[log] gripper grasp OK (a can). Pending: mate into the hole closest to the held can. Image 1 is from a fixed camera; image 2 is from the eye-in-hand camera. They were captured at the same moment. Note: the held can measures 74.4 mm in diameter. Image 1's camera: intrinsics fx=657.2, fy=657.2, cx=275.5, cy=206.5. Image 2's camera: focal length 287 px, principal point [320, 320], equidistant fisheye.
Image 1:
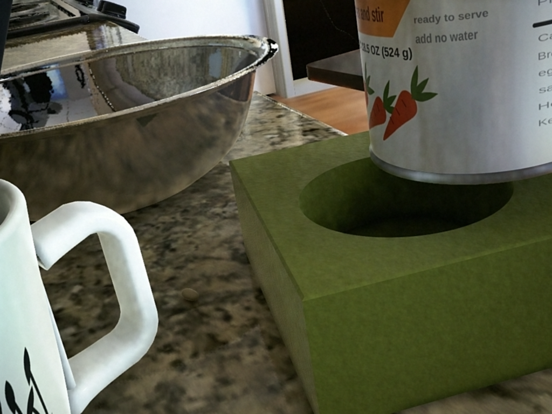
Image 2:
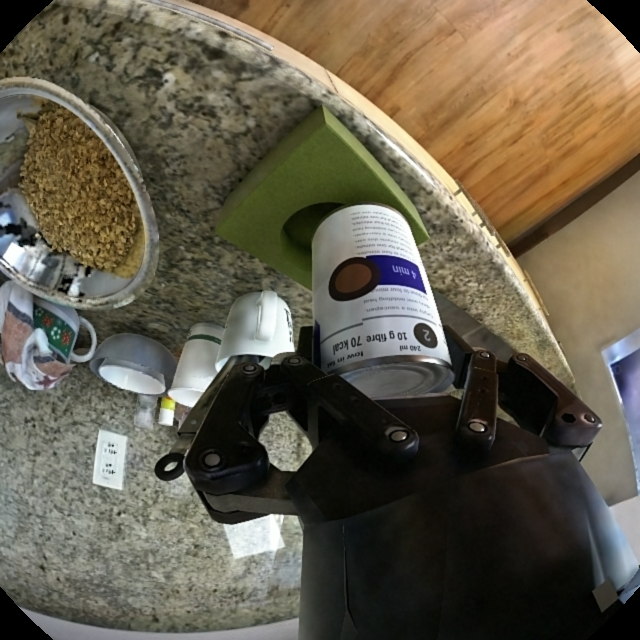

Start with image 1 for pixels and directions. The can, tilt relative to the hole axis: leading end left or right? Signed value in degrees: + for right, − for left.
1

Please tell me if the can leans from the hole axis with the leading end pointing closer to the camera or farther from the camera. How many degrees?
0°
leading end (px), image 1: [478, 142]
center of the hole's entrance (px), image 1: [402, 188]
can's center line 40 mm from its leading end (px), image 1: [473, 25]
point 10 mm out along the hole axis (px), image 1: [400, 162]
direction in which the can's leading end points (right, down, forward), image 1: [0.16, 0.91, 0.39]
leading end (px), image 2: [362, 243]
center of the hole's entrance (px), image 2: [327, 242]
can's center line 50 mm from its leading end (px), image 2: [371, 297]
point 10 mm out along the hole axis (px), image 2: [328, 250]
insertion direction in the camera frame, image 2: [-0.04, -0.84, 0.55]
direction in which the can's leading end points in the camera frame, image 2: [-0.02, -0.84, 0.55]
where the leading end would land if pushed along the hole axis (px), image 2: [359, 230]
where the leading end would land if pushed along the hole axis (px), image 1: [479, 181]
